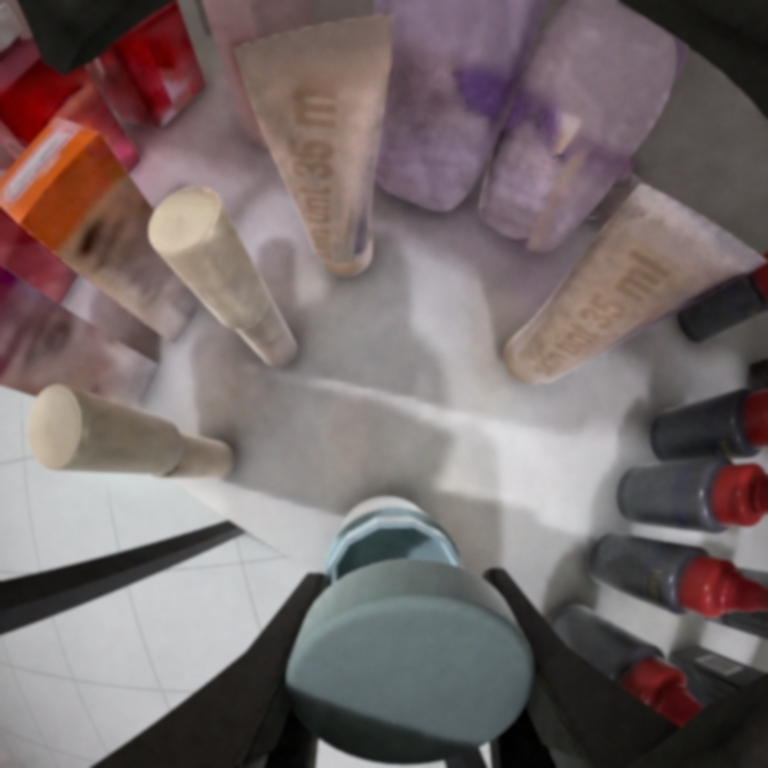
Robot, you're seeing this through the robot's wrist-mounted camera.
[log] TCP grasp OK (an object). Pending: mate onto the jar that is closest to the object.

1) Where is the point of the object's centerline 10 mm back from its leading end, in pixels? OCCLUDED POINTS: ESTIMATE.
x=410, y=678

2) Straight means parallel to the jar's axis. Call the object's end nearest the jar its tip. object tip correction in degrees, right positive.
-5

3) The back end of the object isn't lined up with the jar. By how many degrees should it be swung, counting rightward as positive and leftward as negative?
+5°

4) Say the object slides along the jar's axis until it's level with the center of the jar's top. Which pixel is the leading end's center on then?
x=399, y=608

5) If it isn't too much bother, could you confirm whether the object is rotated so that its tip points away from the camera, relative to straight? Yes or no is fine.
No

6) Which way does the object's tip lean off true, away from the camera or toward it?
Toward

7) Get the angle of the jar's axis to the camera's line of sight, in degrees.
17

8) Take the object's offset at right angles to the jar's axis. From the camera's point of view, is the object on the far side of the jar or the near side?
The far side

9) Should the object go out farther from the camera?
No

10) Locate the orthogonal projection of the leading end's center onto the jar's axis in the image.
x=404, y=623

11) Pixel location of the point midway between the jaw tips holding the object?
x=405, y=586

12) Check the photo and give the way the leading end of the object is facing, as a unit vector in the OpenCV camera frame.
[0.02, 0.02, 1.00]

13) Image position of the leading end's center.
x=408, y=647

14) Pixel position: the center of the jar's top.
x=396, y=589

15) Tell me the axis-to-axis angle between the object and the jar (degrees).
12
